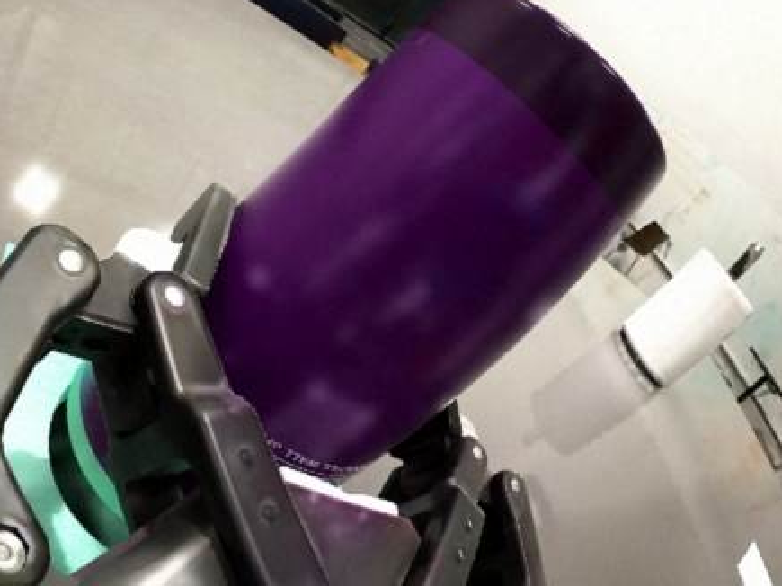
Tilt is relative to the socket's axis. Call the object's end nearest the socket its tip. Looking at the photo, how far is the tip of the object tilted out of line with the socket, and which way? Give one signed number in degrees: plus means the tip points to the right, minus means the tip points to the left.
-8°
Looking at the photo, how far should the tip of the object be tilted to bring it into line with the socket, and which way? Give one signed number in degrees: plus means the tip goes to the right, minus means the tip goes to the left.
8°
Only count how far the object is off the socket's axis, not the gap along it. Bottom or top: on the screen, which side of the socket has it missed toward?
top
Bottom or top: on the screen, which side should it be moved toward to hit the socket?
bottom
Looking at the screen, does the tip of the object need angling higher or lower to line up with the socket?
Higher
